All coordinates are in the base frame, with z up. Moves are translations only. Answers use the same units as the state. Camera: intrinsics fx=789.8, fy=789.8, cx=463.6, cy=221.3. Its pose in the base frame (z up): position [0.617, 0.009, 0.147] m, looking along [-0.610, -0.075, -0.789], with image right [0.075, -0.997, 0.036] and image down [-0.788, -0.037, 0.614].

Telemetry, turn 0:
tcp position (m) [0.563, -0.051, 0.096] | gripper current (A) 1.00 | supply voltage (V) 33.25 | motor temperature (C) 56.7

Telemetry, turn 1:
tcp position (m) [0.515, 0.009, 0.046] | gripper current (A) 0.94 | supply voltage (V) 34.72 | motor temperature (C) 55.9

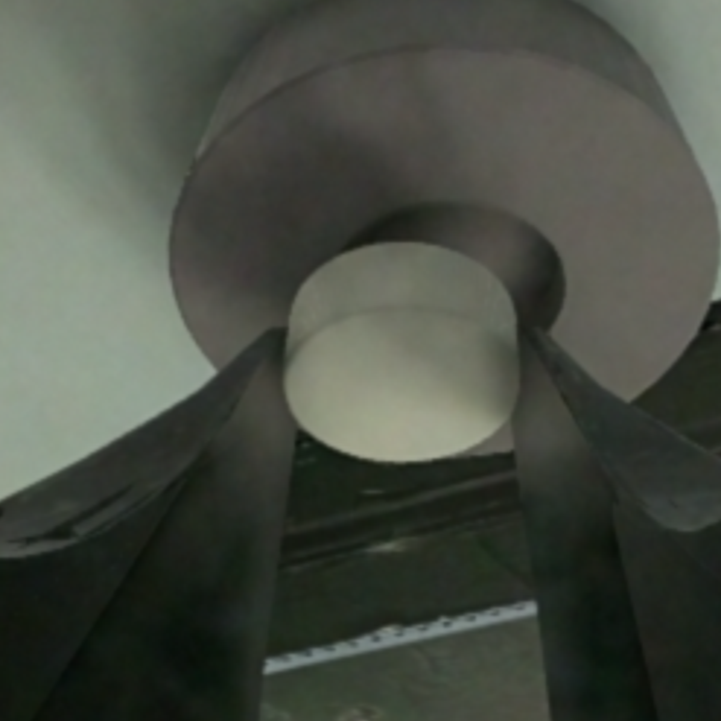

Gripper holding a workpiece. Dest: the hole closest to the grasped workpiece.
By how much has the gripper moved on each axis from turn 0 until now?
[-0.048, 0.060, -0.050]
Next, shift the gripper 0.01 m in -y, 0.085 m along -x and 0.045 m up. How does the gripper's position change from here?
[-0.085, -0.010, 0.045]
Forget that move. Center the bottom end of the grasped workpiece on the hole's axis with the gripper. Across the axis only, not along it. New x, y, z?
[0.517, 0.001, 0.046]
